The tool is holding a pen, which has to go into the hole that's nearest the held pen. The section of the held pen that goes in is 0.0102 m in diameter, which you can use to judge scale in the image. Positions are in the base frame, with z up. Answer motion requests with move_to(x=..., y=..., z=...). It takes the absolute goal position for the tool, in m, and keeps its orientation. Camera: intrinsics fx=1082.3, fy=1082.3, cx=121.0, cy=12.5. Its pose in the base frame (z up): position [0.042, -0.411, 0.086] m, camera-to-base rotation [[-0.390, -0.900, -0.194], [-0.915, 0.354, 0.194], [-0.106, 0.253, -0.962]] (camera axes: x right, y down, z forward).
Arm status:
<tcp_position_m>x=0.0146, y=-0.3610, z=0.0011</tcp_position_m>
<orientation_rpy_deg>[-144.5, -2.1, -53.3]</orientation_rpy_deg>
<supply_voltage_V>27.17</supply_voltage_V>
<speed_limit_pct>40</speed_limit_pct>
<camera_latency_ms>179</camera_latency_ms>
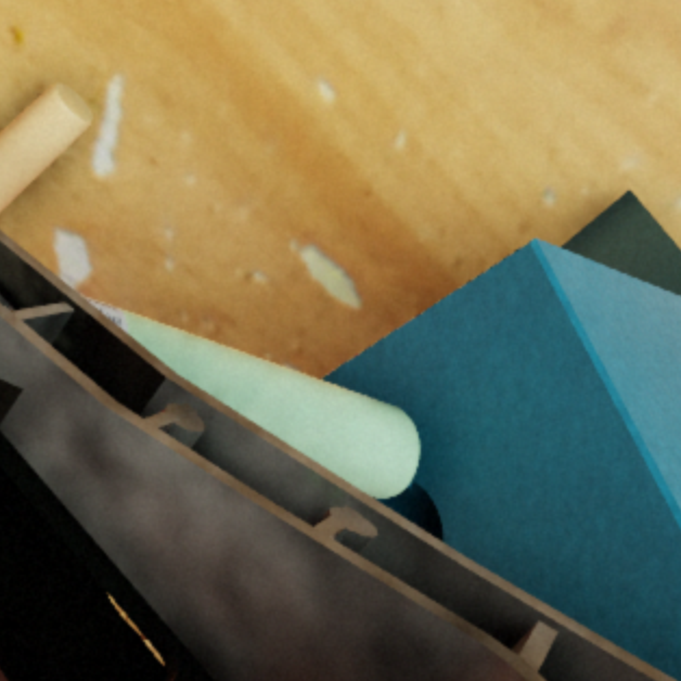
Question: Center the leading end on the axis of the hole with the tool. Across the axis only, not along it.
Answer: move_to(x=0.0092, y=-0.3577, z=0.0053)
